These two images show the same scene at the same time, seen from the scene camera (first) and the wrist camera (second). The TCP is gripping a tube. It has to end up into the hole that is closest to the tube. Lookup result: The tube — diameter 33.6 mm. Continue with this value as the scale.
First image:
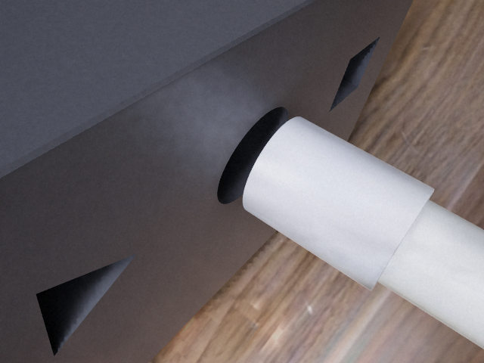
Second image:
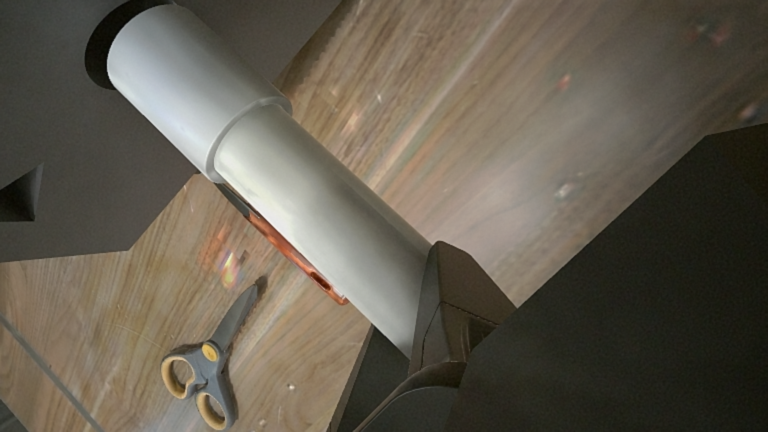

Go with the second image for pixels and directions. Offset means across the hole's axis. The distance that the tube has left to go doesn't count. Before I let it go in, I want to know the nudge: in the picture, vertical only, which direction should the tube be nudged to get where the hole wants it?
Down
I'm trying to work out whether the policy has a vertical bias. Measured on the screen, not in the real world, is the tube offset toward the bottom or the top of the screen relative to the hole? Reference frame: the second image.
Top
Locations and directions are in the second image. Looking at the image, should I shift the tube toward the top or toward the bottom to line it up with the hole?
Shift it toward the bottom of the image.
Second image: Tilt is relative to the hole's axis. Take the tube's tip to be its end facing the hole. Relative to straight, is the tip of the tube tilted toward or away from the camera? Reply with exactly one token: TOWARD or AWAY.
AWAY
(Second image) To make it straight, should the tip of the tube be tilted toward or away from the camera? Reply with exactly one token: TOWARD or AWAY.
TOWARD
